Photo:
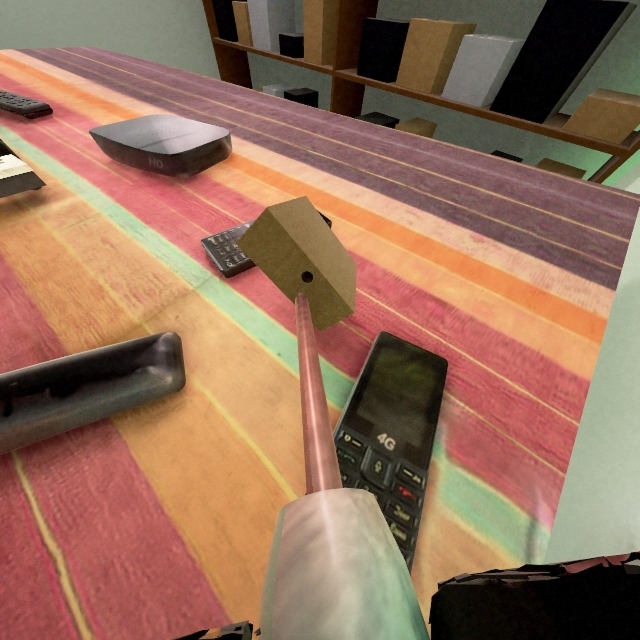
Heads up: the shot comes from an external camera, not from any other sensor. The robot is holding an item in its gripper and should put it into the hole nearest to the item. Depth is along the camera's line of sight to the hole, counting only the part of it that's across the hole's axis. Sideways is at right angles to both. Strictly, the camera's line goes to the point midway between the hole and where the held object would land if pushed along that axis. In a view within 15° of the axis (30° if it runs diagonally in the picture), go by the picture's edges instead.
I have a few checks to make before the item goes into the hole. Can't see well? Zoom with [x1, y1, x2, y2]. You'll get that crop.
[250, 220, 380, 350]
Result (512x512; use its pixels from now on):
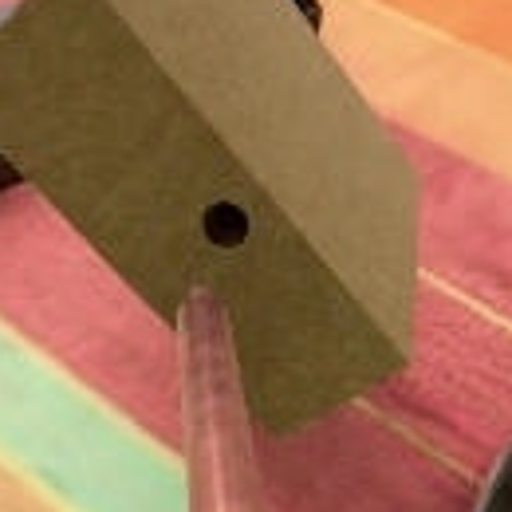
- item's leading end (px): (200, 296)
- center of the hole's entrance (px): (225, 225)
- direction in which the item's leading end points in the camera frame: [-0.13, -0.52, 0.84]
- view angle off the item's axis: 25°
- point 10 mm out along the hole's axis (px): (202, 267)
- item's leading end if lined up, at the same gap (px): (173, 322)
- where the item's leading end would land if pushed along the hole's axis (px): (248, 202)
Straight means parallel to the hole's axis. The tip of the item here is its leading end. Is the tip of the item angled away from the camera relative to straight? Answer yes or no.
yes
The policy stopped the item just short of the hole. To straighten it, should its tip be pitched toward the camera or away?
Its tip should be pitched toward the camera.
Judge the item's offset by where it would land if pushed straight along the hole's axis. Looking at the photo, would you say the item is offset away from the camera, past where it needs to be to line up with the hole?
No
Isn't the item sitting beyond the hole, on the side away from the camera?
No
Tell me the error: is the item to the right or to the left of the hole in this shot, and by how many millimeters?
To the right, 1 millimeter
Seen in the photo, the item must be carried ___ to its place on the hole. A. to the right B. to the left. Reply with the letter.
B
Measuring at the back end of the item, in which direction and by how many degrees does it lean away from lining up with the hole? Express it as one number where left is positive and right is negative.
-13°
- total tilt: 17°
